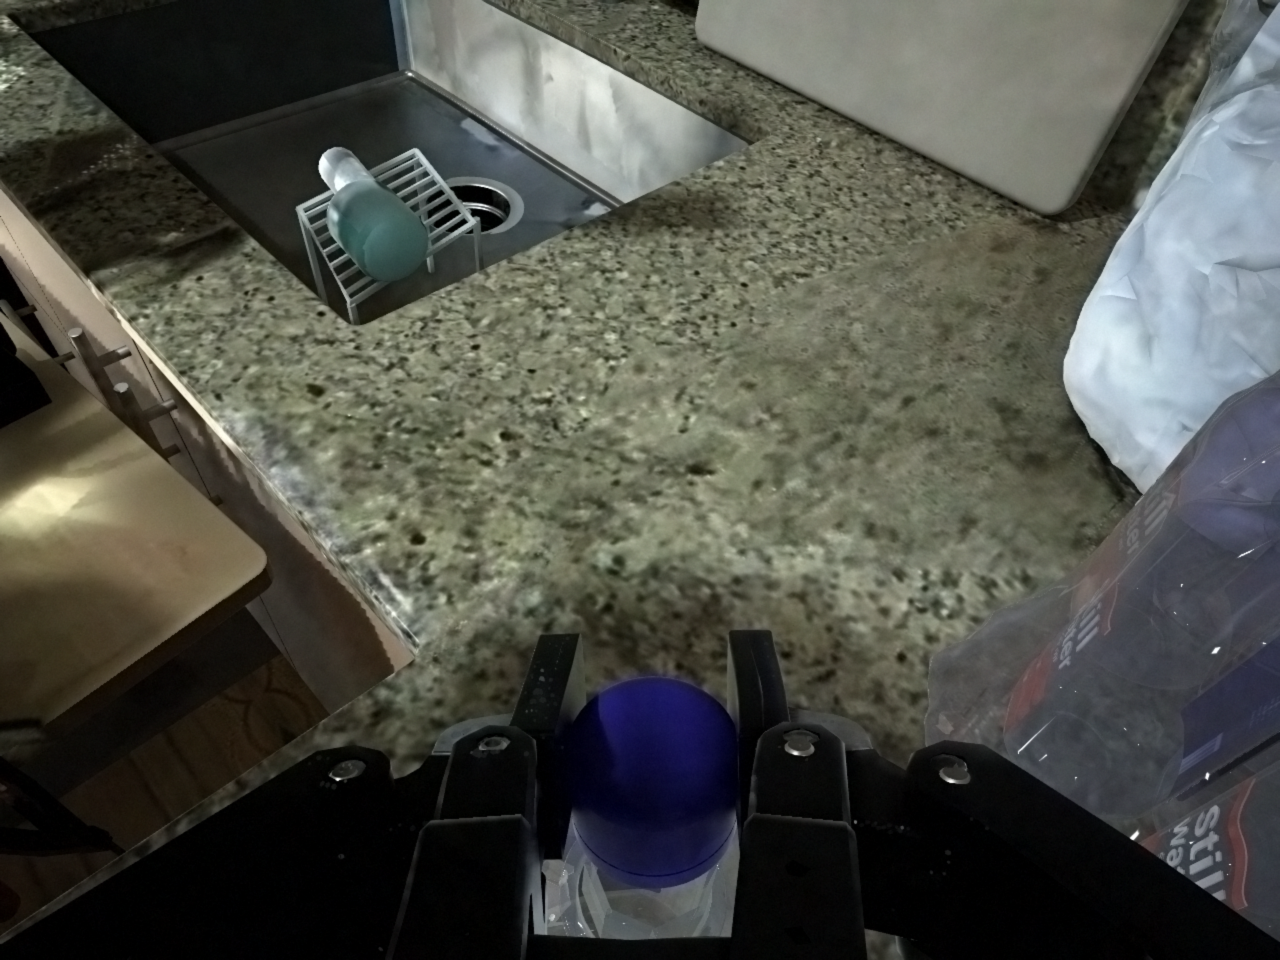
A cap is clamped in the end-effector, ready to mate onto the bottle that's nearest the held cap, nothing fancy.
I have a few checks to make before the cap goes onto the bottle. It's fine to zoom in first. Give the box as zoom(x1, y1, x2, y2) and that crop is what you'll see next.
zoom(480, 630, 810, 960)
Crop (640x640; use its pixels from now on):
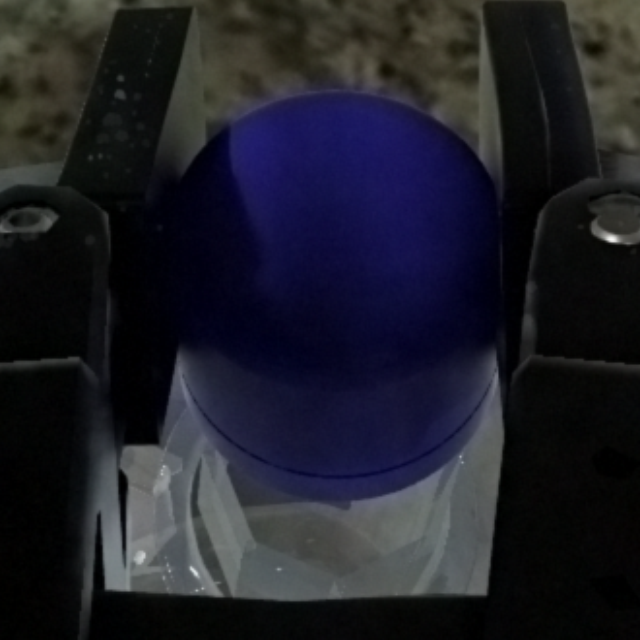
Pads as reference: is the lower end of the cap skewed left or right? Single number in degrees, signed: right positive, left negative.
-1
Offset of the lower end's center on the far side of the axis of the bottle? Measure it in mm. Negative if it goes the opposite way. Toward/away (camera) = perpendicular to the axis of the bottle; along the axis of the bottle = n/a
+7.0
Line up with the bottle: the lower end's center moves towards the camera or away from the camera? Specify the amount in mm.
7.0 mm towards
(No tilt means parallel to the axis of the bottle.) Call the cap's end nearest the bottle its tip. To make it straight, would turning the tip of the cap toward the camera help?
No
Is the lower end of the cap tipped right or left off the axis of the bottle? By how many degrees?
10° right
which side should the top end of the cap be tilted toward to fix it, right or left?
right
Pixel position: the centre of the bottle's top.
(334, 450)
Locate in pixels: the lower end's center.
(338, 347)
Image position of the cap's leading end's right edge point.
(496, 384)
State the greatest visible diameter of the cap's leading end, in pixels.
320
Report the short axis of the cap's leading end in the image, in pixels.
289
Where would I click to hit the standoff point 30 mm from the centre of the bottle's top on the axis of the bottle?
(369, 335)
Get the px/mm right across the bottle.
11.1
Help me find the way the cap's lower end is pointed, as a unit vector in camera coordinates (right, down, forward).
[0.02, 0.81, 0.59]
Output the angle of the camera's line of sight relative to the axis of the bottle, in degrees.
17
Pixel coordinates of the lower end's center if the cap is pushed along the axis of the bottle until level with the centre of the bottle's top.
(333, 367)
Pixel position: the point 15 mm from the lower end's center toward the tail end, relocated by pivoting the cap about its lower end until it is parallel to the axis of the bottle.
(355, 286)
